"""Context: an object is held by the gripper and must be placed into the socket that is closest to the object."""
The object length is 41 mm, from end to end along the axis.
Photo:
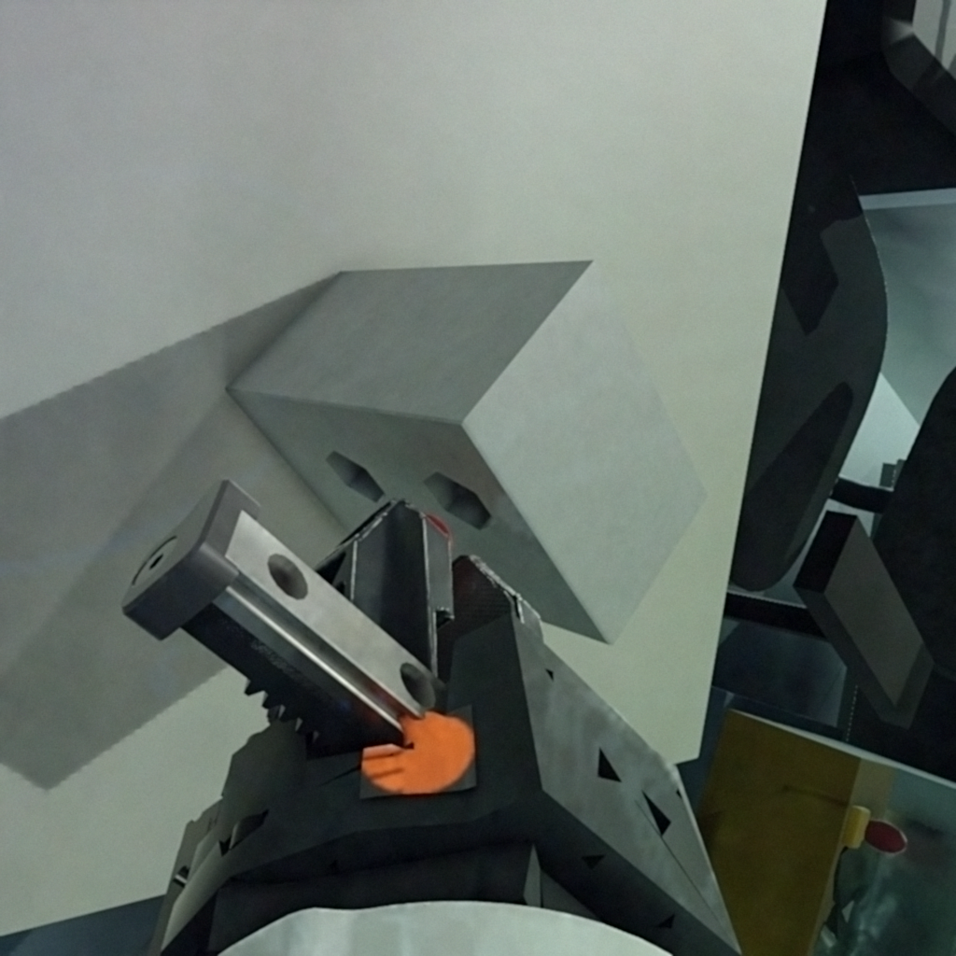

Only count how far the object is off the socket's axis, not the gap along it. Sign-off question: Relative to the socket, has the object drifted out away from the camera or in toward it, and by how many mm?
In toward the camera, 4 mm

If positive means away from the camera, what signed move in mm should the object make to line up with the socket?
+4 mm

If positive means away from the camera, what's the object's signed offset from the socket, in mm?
-4 mm

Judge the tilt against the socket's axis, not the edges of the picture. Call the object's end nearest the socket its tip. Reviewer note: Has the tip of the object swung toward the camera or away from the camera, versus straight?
The tip has swung 8.8° toward the camera.
